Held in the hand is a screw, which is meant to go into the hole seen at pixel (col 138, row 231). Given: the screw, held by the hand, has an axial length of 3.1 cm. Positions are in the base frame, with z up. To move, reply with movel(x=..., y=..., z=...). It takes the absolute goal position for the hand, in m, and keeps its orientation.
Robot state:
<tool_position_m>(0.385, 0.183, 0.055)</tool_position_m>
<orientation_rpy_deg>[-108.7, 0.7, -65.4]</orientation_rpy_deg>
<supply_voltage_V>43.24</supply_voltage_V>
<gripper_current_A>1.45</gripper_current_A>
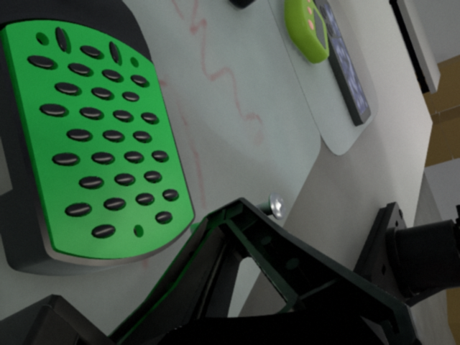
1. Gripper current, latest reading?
1.45 A
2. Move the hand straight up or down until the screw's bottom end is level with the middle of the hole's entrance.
movel(x=0.385, y=0.183, z=0.037)
